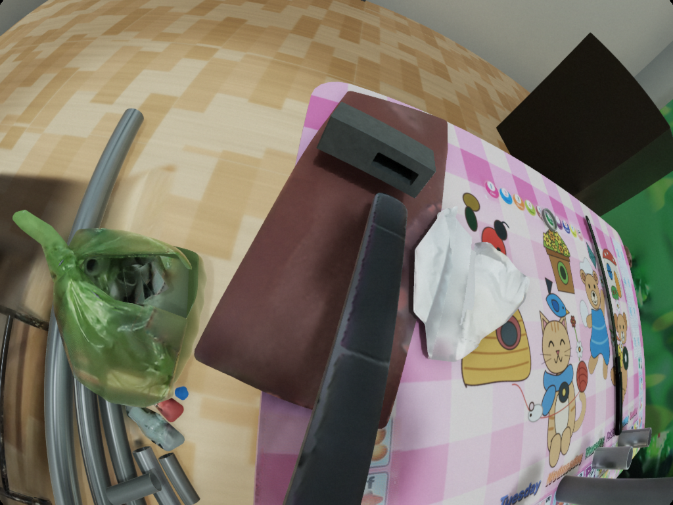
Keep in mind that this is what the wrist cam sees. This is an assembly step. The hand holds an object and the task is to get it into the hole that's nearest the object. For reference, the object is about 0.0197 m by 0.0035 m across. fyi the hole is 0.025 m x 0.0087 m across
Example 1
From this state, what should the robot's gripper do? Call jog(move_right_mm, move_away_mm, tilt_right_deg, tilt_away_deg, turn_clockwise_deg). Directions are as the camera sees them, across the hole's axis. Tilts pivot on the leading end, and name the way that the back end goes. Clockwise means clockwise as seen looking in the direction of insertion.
jog(-0.1, -16.6, 1, 4, 2)
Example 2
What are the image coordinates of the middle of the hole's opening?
(394, 169)
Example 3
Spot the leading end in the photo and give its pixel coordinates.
(391, 198)
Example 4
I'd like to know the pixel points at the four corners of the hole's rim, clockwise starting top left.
(378, 151), (419, 174), (410, 186), (370, 164)
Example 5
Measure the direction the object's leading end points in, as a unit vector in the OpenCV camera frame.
[0.24, -0.65, 0.72]
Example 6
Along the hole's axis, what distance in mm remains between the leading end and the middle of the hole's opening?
4 mm
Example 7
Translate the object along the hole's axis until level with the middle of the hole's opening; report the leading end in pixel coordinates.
(392, 194)
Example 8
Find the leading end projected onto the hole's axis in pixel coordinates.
(394, 173)
